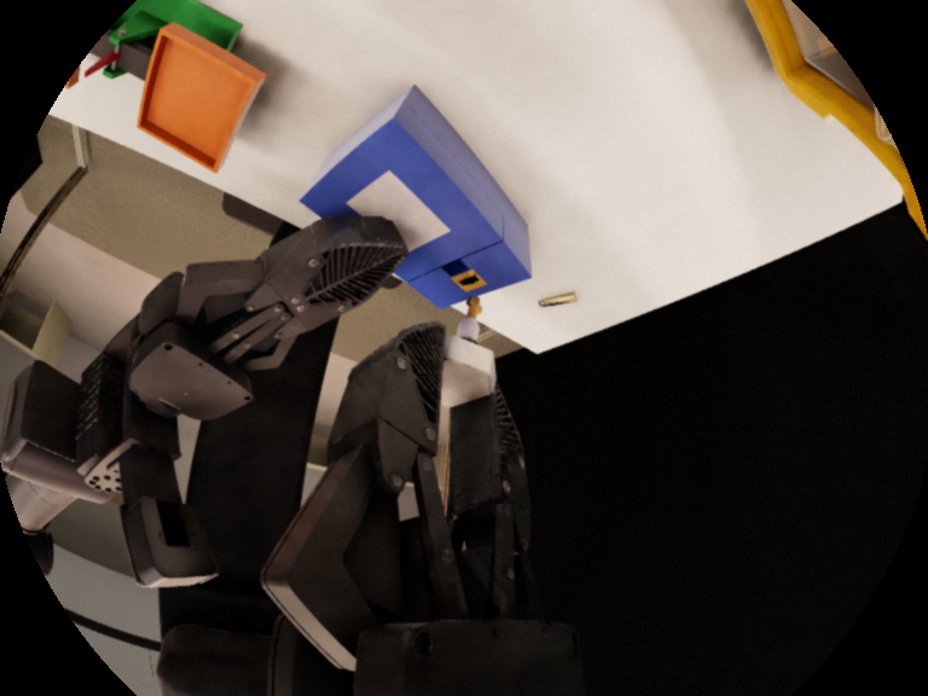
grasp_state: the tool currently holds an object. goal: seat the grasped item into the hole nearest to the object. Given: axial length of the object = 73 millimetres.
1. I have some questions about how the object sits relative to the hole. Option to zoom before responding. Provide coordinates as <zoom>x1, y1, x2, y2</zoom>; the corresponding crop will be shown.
<zoom>410, 250, 540, 380</zoom>
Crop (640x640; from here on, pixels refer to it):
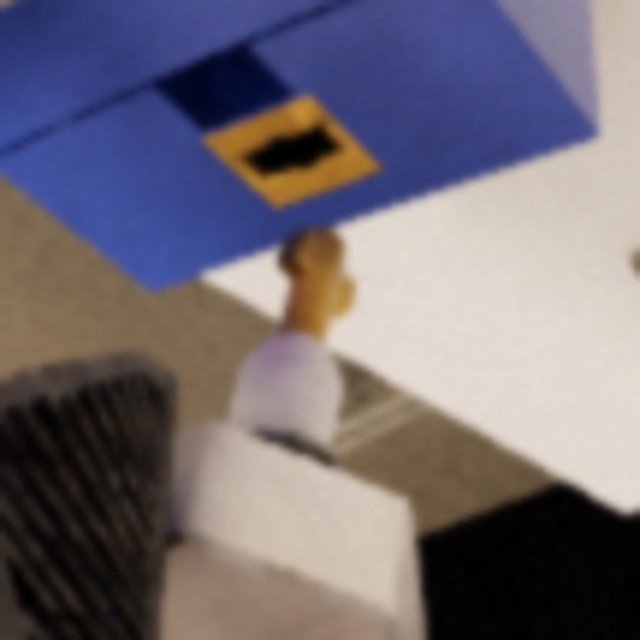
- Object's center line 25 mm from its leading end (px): (296, 360)
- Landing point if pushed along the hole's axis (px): (331, 149)
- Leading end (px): (326, 234)
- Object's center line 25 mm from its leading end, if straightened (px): (317, 403)
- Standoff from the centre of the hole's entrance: 1.41 cm
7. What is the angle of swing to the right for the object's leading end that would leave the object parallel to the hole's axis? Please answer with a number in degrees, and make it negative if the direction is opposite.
-7
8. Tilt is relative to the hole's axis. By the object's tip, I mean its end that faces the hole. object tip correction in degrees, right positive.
-7
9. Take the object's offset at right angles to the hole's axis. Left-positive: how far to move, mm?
5.2 mm
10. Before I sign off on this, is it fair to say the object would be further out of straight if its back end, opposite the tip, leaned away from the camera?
No
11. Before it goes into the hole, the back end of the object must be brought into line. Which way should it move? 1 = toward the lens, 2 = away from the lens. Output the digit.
2
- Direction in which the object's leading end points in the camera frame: [0.17, -0.70, 0.69]
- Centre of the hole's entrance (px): (292, 155)
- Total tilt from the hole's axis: 18°
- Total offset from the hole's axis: 0.55 cm
